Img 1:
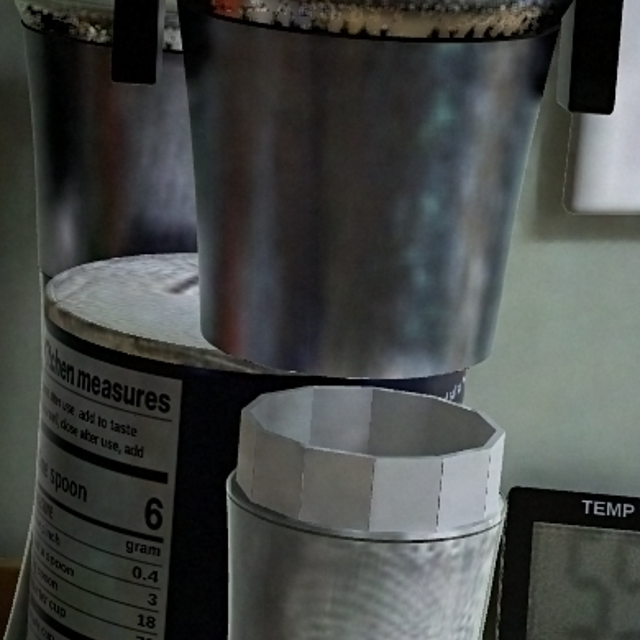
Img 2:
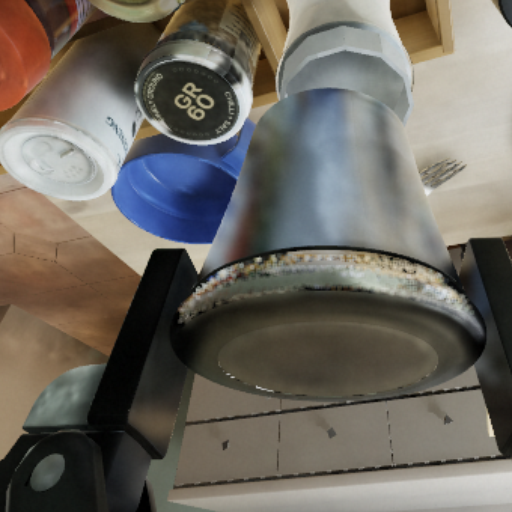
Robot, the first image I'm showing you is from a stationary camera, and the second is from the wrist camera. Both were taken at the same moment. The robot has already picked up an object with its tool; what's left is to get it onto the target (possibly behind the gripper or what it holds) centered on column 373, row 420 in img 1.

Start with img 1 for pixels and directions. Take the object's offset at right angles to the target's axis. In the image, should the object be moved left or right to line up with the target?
Right
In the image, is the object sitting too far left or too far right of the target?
Left
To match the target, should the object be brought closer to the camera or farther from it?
Farther
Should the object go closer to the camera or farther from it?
Farther
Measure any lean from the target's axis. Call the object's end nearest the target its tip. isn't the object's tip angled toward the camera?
no
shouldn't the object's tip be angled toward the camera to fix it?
yes
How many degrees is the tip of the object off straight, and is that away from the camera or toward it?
1.6°, away from the camera
